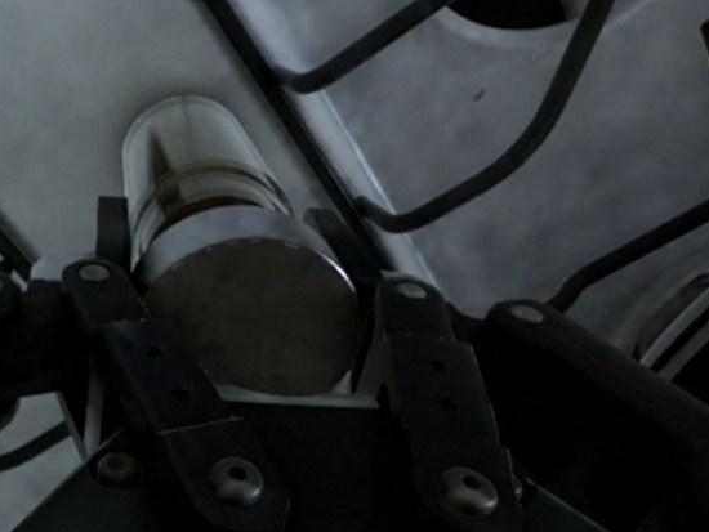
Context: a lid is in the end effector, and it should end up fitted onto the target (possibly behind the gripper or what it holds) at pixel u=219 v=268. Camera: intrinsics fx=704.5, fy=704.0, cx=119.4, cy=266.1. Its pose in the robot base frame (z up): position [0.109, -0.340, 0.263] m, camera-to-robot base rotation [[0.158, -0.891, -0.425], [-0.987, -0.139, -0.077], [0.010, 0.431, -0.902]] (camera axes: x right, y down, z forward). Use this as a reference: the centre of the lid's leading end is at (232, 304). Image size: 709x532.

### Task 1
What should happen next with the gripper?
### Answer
Tilt the lid's back end 3° to the near side, pivoting on its leading end. Shift the lid 2 mm to the far side. Then push it straight on.

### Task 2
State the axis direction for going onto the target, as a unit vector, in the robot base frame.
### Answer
[0.00, 0.00, -1.00]

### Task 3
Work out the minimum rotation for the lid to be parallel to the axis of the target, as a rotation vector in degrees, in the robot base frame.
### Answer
[-1, 2, 0]

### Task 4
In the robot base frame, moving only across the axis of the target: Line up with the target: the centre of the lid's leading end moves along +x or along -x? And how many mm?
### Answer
2 mm -x

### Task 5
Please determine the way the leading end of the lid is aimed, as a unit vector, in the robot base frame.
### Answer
[0.04, 0.03, -1.00]
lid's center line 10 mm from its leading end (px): (240, 331)
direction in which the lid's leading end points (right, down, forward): [-0.03, -0.47, 0.88]
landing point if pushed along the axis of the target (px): (218, 261)
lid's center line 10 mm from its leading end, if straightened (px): (240, 329)
